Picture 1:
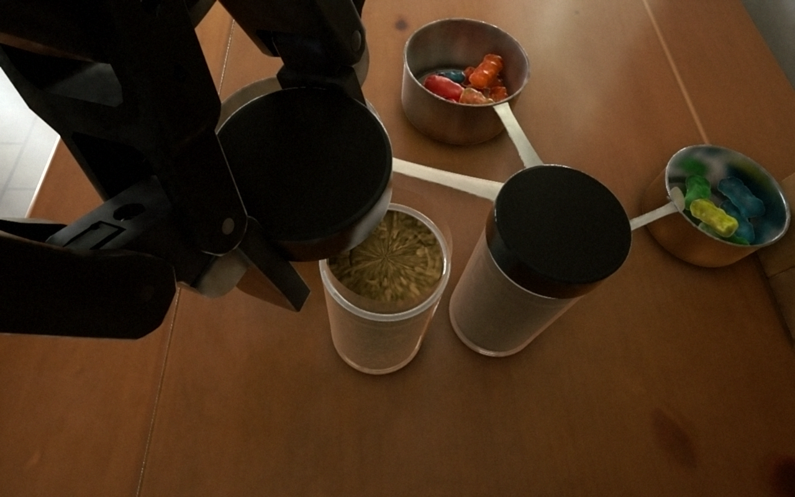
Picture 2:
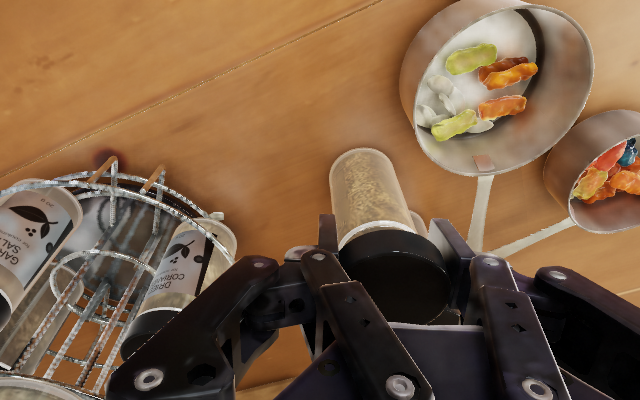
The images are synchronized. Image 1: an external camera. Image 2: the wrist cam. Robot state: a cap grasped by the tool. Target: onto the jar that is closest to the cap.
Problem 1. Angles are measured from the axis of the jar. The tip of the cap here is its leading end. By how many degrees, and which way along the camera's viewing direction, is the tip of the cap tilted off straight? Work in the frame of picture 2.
2.3° away from the camera
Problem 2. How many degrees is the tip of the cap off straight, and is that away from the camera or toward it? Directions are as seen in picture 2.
2.3°, away from the camera
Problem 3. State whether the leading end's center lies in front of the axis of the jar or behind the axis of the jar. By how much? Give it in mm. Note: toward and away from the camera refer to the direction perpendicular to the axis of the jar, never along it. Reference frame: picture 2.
In front, 23 mm
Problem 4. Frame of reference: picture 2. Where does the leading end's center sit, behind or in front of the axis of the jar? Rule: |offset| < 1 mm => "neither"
In front
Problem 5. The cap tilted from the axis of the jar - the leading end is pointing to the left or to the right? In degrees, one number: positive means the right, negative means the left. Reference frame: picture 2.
3.8
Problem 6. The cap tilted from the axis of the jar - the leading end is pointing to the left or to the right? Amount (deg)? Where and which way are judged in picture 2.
Right, 3.8°
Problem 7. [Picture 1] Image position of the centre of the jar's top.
(386, 256)
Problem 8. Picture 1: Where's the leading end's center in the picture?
(308, 184)
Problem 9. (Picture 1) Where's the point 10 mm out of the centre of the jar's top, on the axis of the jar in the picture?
(387, 241)
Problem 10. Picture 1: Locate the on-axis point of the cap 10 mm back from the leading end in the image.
(301, 162)
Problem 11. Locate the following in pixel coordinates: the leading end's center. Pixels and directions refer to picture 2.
(387, 272)
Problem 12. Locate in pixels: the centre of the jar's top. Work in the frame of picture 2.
(379, 256)
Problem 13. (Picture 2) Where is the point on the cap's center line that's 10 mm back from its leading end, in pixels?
(389, 291)
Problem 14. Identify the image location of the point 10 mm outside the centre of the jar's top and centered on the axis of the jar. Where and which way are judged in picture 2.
(382, 271)
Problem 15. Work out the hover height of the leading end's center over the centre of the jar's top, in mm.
32 mm
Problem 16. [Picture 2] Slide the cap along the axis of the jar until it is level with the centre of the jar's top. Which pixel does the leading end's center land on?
(375, 222)
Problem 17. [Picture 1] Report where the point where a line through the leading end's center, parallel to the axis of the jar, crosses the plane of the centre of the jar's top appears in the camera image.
(317, 242)
